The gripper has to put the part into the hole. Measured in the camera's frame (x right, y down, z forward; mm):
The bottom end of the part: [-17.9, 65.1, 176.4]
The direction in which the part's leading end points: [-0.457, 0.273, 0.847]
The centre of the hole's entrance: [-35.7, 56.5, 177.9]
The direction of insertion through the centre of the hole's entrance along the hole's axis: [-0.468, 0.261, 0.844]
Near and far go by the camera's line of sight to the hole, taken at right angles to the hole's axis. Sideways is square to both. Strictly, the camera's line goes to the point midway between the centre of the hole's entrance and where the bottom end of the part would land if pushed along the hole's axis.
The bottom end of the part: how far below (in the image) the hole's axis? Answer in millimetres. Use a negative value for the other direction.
+7
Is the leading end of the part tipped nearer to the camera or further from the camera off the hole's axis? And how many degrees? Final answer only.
further, 1°
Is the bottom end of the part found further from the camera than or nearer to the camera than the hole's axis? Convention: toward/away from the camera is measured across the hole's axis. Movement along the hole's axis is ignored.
further
